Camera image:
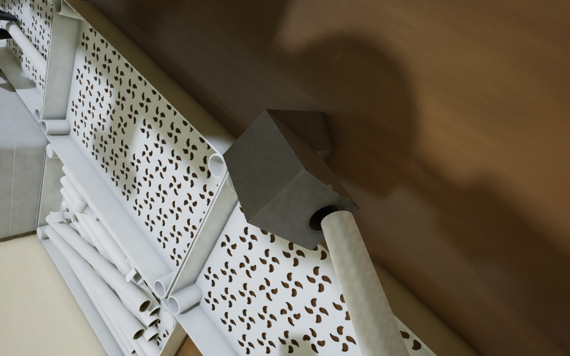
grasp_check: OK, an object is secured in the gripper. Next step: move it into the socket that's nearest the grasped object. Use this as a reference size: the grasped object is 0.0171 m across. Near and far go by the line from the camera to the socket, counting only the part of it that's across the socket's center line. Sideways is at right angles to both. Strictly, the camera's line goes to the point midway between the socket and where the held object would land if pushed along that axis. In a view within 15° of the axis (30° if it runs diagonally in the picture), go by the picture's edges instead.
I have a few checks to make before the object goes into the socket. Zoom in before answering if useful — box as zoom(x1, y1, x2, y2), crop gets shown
zoom(260, 160, 430, 330)
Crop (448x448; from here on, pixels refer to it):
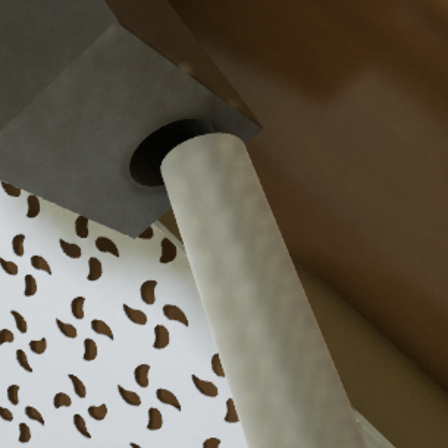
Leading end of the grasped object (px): (203, 159)
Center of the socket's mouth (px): (172, 153)
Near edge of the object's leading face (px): (190, 138)
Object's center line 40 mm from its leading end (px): (274, 358)
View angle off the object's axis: 59°
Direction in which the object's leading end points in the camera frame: [-0.18, -0.73, 0.66]
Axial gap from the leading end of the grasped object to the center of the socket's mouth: 5 mm
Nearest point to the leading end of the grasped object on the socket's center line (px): (183, 170)
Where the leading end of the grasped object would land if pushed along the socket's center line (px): (191, 142)
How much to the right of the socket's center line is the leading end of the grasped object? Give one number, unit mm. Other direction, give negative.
4
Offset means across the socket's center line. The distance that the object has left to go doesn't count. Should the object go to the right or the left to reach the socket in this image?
The left
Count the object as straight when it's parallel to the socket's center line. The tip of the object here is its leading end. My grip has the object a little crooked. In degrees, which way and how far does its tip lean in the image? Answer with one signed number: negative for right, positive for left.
-12°
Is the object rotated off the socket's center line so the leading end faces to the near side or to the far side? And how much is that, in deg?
Near side, 2°
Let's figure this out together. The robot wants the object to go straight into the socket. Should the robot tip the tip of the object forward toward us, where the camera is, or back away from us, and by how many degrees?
Back away from us, 2 degrees.
